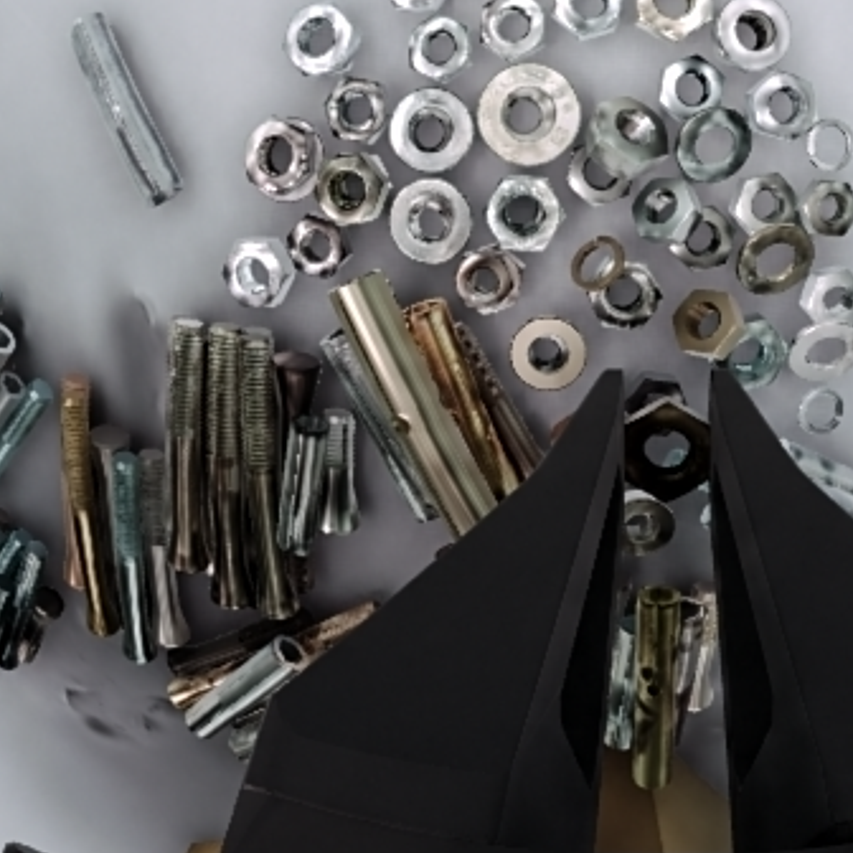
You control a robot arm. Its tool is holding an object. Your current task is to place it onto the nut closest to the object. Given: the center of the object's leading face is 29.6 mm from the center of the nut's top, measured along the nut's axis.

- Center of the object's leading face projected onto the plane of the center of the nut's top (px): (644, 386)
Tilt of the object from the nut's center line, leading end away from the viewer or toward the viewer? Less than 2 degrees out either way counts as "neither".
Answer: Away
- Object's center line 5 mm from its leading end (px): (667, 451)
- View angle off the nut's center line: 23 degrees
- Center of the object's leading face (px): (666, 444)
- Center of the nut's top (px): (657, 408)
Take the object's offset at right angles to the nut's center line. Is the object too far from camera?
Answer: No
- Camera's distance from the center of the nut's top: 14.7 cm
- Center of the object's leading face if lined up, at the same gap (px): (681, 471)
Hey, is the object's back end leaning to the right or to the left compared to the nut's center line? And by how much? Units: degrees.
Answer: Left, 3 degrees
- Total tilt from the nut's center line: 15 degrees
